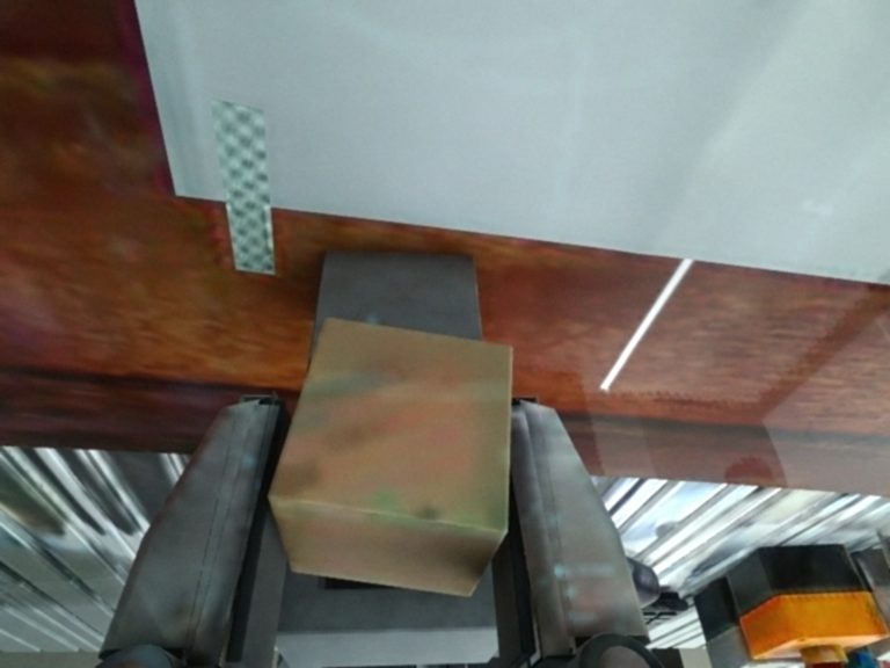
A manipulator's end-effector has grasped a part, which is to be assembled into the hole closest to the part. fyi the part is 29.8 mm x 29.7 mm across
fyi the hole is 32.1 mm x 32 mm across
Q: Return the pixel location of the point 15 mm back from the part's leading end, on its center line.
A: (399, 460)
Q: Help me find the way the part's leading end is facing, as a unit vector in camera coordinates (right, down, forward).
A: [-0.12, 0.63, 0.77]
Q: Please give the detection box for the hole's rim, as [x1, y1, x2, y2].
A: [316, 449, 470, 589]
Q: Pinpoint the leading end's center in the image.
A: (395, 498)
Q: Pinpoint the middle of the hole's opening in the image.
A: (396, 513)
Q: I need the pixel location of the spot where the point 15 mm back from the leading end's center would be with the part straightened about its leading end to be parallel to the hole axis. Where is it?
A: (397, 459)
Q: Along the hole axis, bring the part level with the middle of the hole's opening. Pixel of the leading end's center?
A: (392, 549)
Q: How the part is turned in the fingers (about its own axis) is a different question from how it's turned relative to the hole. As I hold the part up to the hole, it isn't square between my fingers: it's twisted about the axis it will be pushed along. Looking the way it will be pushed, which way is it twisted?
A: Clockwise
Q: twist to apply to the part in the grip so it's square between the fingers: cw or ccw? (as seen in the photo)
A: ccw
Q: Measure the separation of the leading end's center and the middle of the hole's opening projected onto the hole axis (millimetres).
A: 27.0
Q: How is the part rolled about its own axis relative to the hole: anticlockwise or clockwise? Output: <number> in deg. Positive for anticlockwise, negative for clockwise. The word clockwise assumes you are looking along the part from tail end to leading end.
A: -8.0
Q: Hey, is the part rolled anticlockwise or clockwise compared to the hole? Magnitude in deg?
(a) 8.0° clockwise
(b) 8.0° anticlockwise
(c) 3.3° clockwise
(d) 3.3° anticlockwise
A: a
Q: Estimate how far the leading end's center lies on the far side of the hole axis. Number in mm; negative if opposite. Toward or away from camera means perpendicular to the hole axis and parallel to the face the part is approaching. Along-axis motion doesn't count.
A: -8.1
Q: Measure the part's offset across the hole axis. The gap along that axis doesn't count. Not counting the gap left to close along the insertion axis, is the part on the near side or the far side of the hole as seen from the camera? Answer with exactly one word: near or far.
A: near
